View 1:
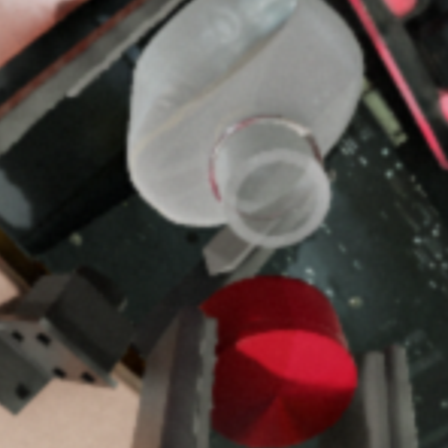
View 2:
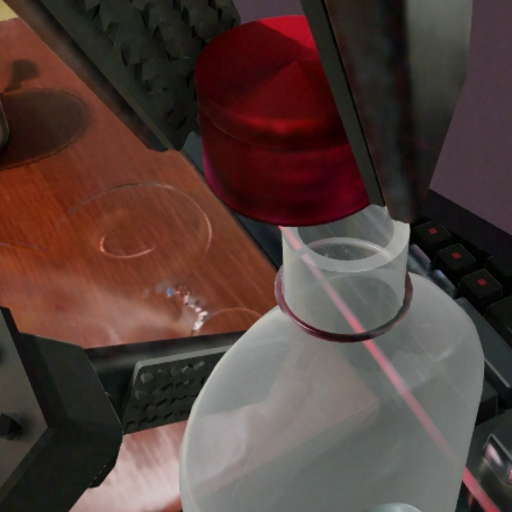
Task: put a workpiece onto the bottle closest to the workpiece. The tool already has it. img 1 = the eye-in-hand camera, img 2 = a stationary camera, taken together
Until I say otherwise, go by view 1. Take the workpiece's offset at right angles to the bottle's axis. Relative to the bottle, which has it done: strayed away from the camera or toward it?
away
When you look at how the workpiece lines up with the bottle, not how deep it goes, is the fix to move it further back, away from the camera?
No
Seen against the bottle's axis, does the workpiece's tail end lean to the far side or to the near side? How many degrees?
0 degrees
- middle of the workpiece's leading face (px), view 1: (264, 337)
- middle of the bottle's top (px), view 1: (277, 199)
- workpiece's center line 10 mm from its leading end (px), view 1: (272, 368)
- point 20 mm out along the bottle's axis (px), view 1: (293, 242)
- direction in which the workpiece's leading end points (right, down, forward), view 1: [-0.20, -0.28, 0.94]
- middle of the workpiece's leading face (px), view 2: (299, 159)
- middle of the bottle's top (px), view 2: (345, 225)
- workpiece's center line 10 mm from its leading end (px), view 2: (298, 106)
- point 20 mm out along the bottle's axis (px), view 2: (348, 143)
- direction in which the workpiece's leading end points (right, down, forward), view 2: [0.02, 0.80, 0.60]
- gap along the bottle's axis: 28.9 mm
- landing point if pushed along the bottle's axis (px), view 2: (301, 287)
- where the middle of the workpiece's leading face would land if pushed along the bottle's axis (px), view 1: (245, 264)
